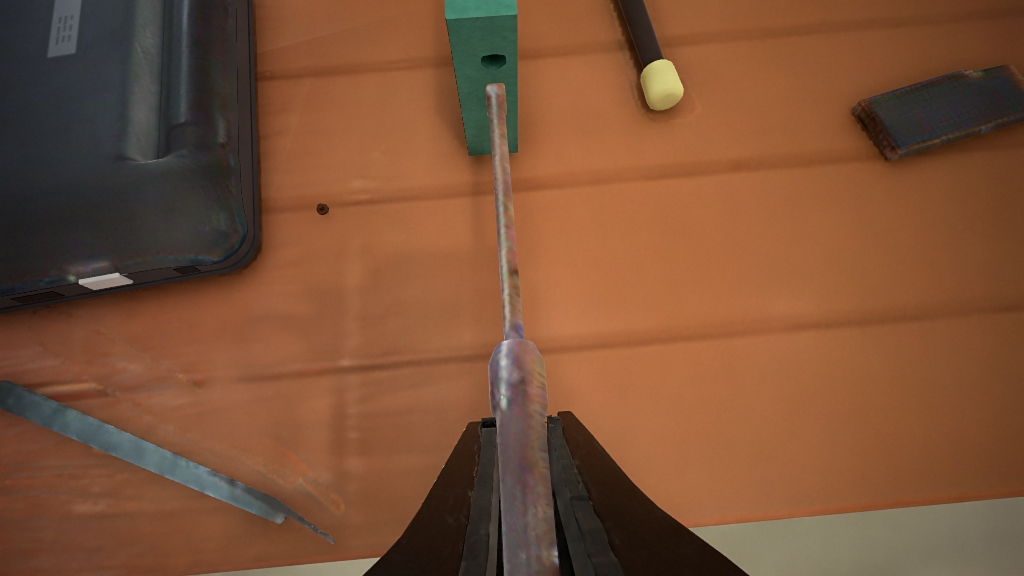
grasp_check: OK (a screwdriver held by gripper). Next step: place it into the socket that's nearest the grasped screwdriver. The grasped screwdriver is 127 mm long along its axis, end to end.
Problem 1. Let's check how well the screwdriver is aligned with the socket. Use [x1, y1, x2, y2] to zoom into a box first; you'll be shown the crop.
[420, 20, 610, 210]
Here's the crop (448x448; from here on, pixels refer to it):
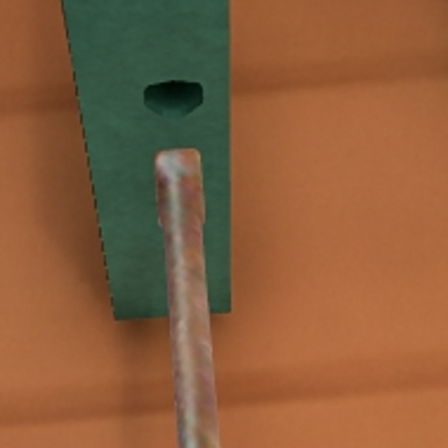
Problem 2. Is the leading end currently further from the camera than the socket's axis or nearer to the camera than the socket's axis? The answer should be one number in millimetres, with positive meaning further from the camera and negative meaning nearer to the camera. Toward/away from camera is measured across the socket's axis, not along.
-2
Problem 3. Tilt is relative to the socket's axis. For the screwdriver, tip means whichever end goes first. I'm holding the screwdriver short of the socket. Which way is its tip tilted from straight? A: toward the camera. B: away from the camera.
B
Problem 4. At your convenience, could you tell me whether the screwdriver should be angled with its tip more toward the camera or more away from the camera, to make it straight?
Toward
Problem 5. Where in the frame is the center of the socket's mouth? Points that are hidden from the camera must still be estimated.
[173, 99]
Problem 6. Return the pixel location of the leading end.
[177, 155]
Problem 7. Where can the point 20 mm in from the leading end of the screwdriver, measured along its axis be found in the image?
[187, 293]
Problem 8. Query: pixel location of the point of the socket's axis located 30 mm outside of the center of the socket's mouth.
[189, 318]
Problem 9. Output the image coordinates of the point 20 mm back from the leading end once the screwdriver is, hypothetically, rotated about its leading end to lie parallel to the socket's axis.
[188, 305]
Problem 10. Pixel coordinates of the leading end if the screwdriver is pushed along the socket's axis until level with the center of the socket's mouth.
[172, 88]
